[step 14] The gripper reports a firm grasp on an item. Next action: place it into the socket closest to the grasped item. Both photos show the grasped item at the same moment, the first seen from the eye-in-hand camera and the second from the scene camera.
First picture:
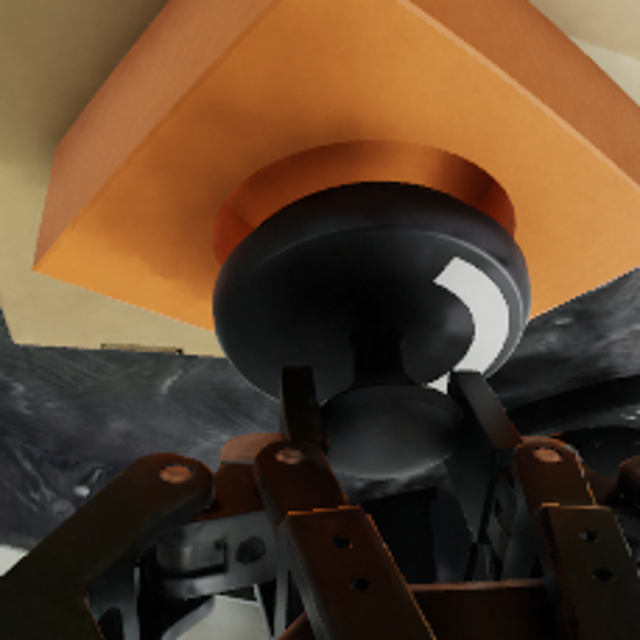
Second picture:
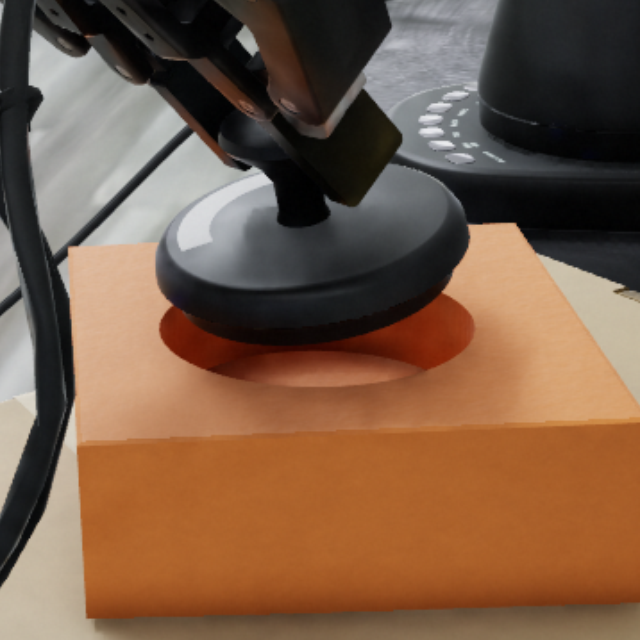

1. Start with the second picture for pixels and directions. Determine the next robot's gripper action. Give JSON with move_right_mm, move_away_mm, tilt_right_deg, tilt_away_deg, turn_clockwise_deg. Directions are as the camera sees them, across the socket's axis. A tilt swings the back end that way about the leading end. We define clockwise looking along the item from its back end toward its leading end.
{"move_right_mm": 0.0, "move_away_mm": -0.8, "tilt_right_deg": 7, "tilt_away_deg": 7, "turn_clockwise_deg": 0}
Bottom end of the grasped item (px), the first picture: (370, 286)
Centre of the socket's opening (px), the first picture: (364, 243)
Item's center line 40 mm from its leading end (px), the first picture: (385, 427)
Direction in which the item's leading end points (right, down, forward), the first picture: [0.00, -0.81, 0.59]
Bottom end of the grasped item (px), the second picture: (313, 277)
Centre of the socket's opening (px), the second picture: (314, 324)
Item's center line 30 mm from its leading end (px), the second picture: (295, 169)
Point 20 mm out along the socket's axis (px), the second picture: (313, 249)
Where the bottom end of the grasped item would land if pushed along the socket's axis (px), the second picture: (313, 323)
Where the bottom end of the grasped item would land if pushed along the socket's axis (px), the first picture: (366, 244)

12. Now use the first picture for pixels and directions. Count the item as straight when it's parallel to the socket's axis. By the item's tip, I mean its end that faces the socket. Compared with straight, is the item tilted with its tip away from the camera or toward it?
It's tilted with its tip away from the camera.

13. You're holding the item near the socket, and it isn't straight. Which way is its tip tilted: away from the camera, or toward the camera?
away
